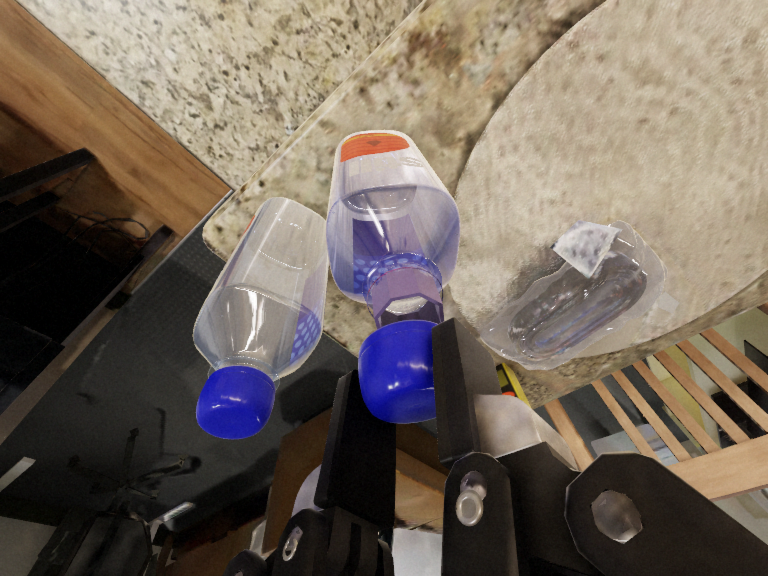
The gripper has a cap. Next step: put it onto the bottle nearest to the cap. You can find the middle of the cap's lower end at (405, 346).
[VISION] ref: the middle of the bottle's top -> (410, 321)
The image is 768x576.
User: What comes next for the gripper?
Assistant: Tilt the cap's rear end 11° nearer to the camera, pivoting on its leading end. Shift the cap 3 mm to the right and 1 mm further from the camera. Then push it straight on.
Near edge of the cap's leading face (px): (399, 319)
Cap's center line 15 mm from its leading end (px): (413, 389)
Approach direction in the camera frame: [-0.09, -0.59, 0.80]
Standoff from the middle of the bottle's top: 12 mm
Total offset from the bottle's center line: 3 mm
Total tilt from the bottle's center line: 11°
